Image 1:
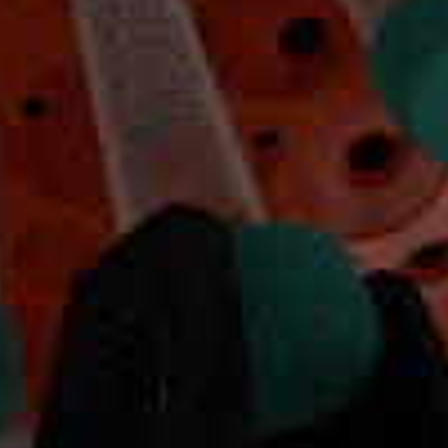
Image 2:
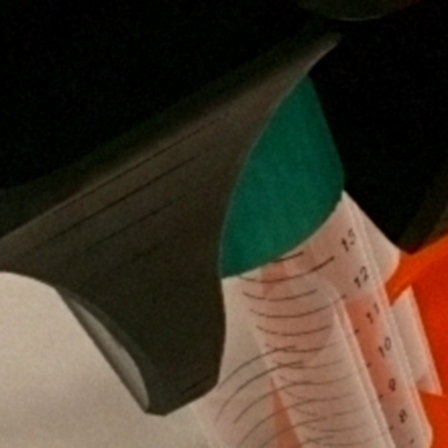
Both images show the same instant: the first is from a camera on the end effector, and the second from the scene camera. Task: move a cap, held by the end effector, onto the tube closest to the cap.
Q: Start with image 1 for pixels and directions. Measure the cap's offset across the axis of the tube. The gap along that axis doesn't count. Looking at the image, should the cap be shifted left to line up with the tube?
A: Yes
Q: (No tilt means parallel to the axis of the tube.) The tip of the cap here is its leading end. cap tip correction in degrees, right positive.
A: 5
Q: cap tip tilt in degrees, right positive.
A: -5
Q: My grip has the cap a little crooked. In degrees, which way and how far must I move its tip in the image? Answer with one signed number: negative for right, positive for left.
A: -5°
